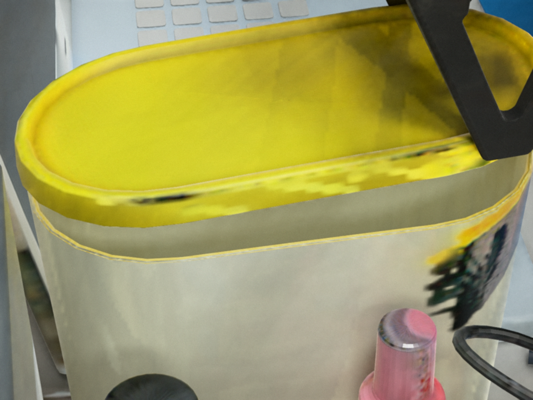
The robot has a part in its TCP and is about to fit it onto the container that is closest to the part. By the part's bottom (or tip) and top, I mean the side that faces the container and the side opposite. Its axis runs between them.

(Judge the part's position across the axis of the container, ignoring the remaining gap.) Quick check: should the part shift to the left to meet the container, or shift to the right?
It should shift to the left.

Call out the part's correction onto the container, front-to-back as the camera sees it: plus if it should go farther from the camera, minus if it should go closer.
+1 mm

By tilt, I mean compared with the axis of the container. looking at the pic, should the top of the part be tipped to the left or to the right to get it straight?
right

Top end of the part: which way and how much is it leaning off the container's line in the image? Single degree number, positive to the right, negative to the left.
-4.2°

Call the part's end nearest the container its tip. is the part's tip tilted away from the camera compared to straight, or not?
no

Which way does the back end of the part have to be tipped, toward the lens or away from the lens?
Toward the lens

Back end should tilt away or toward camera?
toward
